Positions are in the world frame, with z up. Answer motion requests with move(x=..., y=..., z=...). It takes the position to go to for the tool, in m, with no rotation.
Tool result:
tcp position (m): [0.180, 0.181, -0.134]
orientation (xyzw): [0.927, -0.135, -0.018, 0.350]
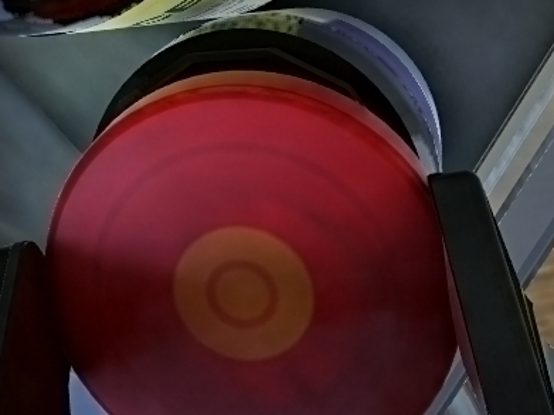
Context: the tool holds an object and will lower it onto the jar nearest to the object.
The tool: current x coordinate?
0.180

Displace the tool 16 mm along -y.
move(x=0.180, y=0.165, z=-0.134)

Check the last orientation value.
[0.927, -0.135, -0.018, 0.350]
